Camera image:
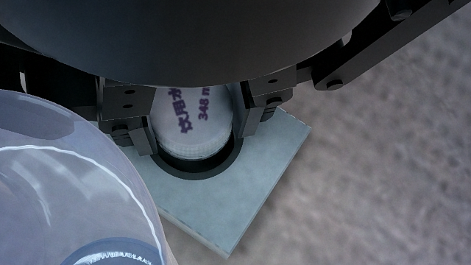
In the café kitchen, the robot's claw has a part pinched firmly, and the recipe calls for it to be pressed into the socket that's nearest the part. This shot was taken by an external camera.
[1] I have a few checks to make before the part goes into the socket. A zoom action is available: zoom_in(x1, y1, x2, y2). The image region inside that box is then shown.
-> zoom_in(110, 20, 290, 200)
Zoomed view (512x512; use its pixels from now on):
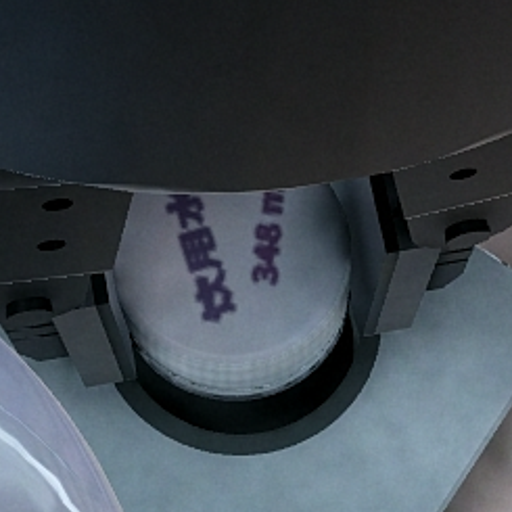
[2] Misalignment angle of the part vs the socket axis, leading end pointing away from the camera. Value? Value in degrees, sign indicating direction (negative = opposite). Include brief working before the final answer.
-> If it were straight, the part would be seen about 20° from end-on
It's seen about 14° from end-on
Its top leans 20 - 14 = 6° towards the camera, so its leading end points away from the camera
Final answer: 6
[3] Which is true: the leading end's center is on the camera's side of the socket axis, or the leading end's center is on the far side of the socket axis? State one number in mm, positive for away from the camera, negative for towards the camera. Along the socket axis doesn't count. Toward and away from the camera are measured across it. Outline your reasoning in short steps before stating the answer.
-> Leading end at (234,287), socket at (240,316)
Gap along the axis ≈ 3.9 mm
Pushed straight in, it lands at (234,296)
Its miss has a component of 19.9 px away from the camera
Scale that way ≈ 6.87 px/mm
Offset = 19.9 / 6.87 = 2.9 mm
Final answer: 2.9
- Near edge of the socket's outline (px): (234,434)
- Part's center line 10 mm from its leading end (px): (235,267)
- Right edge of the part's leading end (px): (350,292)
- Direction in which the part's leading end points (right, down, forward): [-0.08, 0.23, 0.97]
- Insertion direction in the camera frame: [-0.09, 0.32, 0.94]
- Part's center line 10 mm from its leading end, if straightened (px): (235,260)
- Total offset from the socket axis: 3.0 mm
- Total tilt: 6°
